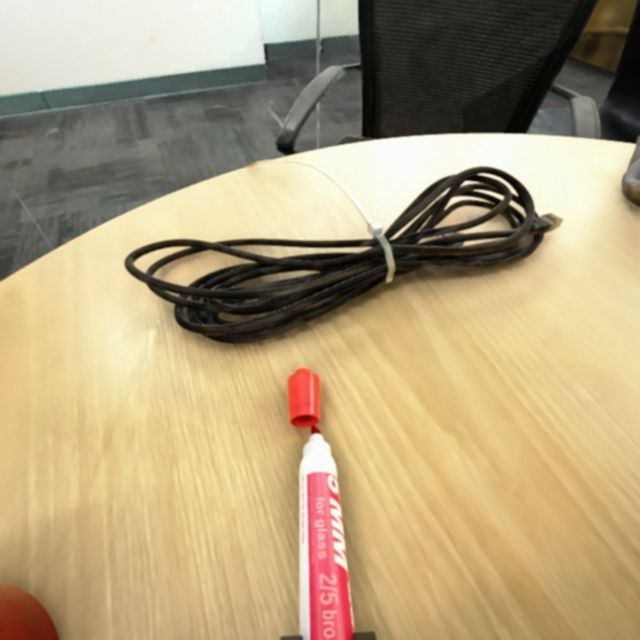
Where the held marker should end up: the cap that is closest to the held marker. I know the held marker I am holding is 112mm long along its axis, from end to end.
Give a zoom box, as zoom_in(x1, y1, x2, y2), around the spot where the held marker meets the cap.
zoom_in(260, 410, 360, 510)
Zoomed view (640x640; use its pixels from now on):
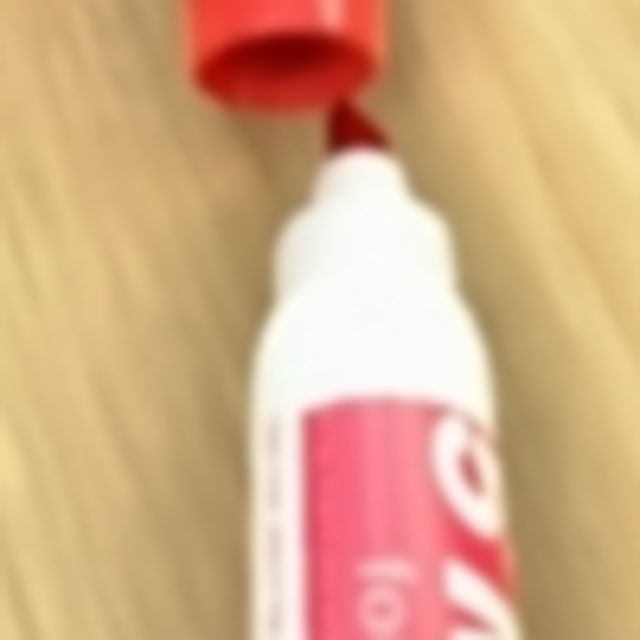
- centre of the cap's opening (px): (284, 72)
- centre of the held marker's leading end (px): (347, 110)
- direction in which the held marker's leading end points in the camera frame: [-0.05, -0.54, 0.84]
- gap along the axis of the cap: 1.9 mm
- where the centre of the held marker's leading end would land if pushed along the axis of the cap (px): (346, 87)
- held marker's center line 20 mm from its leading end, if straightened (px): (357, 367)
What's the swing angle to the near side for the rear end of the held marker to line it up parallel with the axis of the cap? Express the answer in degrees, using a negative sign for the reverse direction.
-16
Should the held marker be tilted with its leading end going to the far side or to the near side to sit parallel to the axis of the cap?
near side
